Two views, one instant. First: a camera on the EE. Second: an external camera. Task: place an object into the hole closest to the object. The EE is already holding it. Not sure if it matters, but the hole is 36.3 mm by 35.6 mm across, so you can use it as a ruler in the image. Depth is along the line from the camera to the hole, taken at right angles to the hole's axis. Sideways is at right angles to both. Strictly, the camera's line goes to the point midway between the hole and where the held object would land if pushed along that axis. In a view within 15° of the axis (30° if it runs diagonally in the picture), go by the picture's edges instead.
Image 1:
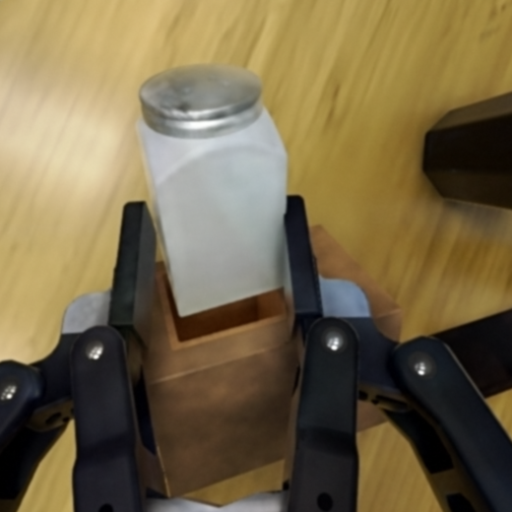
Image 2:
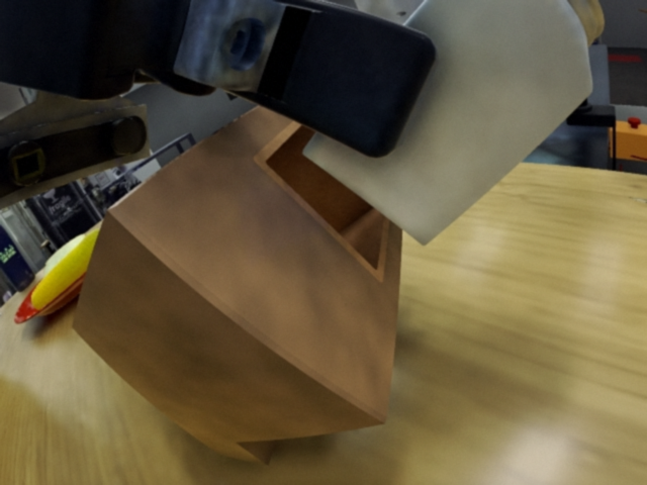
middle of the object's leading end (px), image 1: x=218, y=266
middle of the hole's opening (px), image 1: x=221, y=291
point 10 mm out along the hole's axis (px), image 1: x=218, y=268
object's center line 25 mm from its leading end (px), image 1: x=212, y=209
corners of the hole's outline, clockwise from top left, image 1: x=162, y=274, x=253, y=252, x=289, y=312, x=178, y=343
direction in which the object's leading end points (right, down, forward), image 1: [0.05, 0.81, 0.59]
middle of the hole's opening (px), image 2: x=339, y=183
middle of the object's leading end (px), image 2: x=371, y=170
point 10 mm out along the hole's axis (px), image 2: x=367, y=161
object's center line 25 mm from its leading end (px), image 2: x=439, y=97
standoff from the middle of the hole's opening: 9.2 mm
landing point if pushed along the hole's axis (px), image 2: x=345, y=190
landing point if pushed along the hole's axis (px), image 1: x=220, y=287
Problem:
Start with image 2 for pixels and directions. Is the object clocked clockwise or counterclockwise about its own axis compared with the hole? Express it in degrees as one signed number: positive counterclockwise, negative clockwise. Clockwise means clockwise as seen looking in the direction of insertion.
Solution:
1
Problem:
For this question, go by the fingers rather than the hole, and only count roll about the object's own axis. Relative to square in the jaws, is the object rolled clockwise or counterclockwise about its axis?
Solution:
counterclockwise
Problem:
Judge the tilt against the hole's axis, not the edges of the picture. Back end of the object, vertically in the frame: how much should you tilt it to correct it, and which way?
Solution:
9°, down
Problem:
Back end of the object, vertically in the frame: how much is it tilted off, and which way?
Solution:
9°, up
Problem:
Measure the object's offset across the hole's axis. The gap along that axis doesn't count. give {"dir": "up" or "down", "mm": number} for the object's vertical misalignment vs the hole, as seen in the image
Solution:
{"dir": "down", "mm": 2.5}
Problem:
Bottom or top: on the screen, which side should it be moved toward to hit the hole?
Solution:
top
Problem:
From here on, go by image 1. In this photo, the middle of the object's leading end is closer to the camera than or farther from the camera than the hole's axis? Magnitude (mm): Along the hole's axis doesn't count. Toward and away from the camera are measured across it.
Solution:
2.5 mm farther
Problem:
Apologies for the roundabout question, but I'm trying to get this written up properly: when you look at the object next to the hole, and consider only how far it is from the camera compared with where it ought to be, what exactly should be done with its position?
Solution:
Move it closer to the camera
